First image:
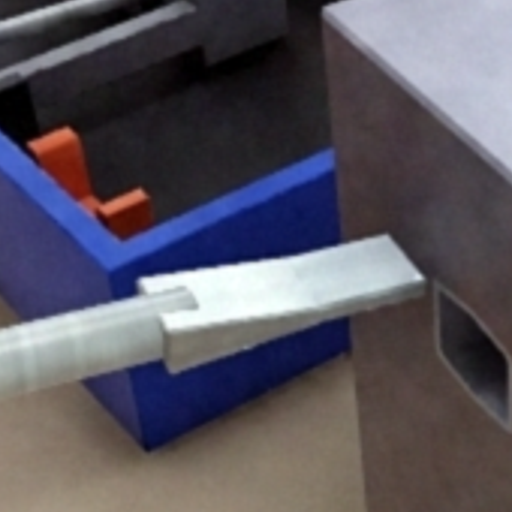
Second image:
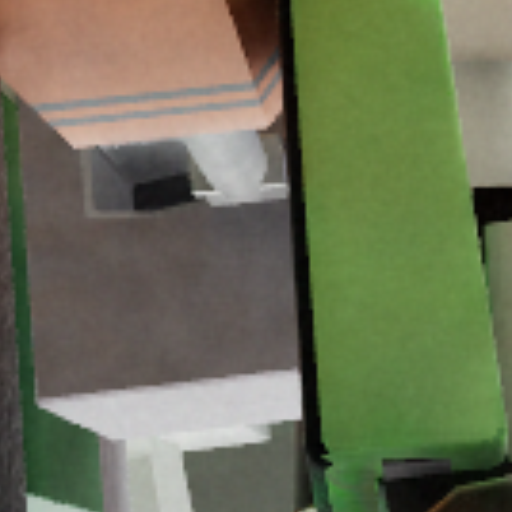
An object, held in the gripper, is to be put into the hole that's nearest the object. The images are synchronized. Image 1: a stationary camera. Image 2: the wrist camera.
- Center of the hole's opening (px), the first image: (472, 355)
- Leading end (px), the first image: (408, 263)
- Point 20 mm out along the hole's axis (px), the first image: (282, 432)
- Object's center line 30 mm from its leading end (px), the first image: (111, 336)
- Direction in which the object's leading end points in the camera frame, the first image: [0.92, -0.25, 0.31]
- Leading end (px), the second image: (250, 193)
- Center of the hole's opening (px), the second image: (148, 168)
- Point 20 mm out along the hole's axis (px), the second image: (113, 127)
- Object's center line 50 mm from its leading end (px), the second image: (218, 130)
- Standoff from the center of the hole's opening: 0.6 mm
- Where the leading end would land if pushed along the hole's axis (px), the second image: (251, 194)
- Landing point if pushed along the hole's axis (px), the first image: (414, 261)
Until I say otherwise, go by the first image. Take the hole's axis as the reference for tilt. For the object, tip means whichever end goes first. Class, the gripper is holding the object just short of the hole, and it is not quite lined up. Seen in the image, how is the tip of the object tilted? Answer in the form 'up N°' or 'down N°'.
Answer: down 6°
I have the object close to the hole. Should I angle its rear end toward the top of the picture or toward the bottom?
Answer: Bottom
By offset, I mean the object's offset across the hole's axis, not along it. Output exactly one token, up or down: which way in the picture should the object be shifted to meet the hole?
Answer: down
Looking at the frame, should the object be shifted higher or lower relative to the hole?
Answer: Lower
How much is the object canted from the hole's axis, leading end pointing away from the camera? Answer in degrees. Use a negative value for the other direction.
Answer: 1
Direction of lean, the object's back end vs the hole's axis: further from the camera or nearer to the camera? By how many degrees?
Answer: Nearer, 1°
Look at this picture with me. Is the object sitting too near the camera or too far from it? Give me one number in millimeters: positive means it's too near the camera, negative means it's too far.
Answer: -5.2 mm
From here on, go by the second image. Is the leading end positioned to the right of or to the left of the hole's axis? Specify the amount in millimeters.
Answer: Right, 11.2 mm
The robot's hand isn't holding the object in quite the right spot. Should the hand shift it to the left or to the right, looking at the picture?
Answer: It should shift it to the left.
